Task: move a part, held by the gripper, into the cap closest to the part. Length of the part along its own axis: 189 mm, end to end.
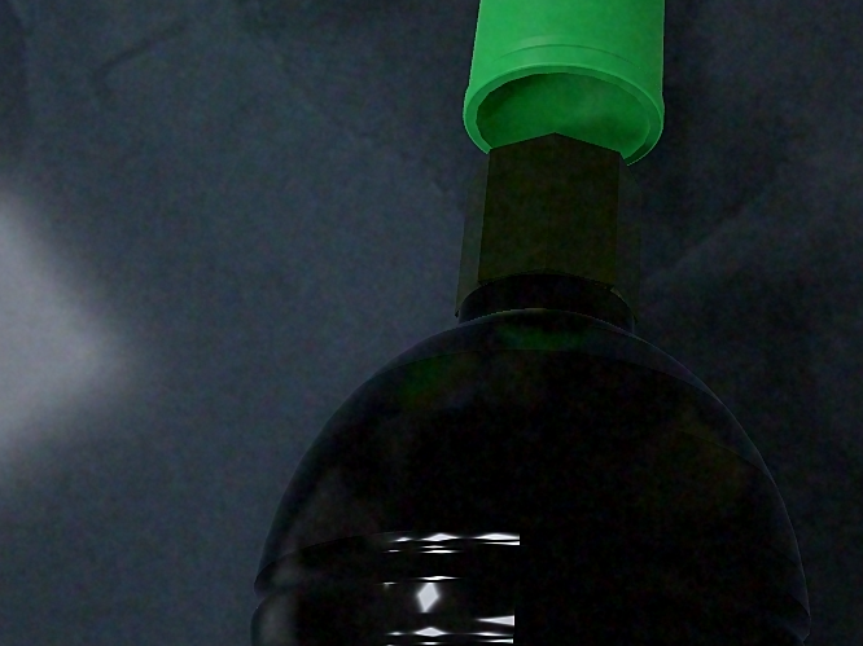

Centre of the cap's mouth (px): (561, 125)
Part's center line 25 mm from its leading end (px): (544, 341)
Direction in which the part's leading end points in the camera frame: [0.08, -0.91, 0.40]
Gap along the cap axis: 13.7 mm
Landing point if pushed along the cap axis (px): (561, 107)
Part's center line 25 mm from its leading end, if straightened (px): (541, 351)
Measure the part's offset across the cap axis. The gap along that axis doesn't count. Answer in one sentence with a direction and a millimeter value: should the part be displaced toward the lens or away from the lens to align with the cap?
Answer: It should be displaced 4.7 mm away from the lens.
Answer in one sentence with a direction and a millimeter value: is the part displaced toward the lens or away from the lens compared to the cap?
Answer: It is displaced 4.7 mm toward the lens.
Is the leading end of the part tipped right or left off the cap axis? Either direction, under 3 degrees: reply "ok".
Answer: ok
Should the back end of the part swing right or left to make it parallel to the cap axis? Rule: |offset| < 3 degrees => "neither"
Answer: neither
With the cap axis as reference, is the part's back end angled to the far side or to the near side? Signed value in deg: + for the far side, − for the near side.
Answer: -7
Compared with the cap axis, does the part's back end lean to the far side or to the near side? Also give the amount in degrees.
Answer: Near side, 7 degrees
